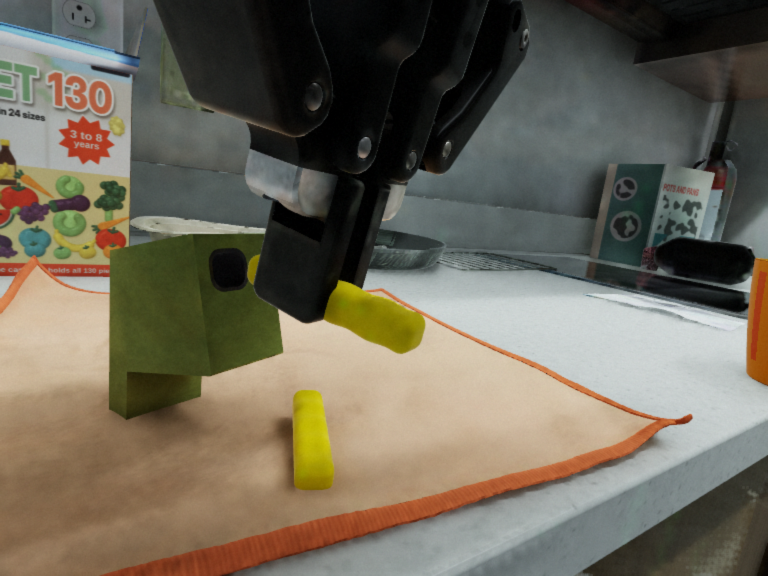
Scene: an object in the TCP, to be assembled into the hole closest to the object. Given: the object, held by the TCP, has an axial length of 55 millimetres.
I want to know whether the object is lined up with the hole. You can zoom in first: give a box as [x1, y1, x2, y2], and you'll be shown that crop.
[200, 130, 400, 330]
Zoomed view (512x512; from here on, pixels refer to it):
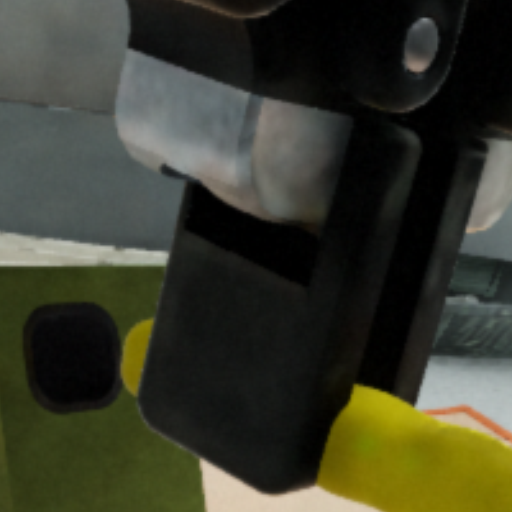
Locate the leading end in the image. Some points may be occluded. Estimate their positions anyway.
[148, 348]
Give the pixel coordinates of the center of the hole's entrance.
[75, 357]
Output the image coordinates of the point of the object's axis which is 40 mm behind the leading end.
[427, 471]
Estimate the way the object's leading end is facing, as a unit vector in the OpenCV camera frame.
[-0.82, -0.33, 0.47]
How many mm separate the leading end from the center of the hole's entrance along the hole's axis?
13 mm
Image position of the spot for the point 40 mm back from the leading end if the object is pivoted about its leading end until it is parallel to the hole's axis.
[437, 311]
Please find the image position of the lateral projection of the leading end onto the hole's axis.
[148, 347]
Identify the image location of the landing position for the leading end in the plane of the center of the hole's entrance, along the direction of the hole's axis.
[74, 358]
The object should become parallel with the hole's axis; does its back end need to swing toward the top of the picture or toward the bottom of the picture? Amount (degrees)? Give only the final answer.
Up, 23 degrees
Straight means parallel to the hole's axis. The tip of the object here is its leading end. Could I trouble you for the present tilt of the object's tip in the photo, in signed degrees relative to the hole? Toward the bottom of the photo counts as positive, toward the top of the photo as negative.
-23°
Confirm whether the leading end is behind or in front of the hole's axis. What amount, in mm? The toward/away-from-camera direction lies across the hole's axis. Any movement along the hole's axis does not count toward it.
0 mm
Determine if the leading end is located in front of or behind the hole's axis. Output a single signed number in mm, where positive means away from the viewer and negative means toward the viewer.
0
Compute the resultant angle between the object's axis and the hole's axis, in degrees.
23 degrees
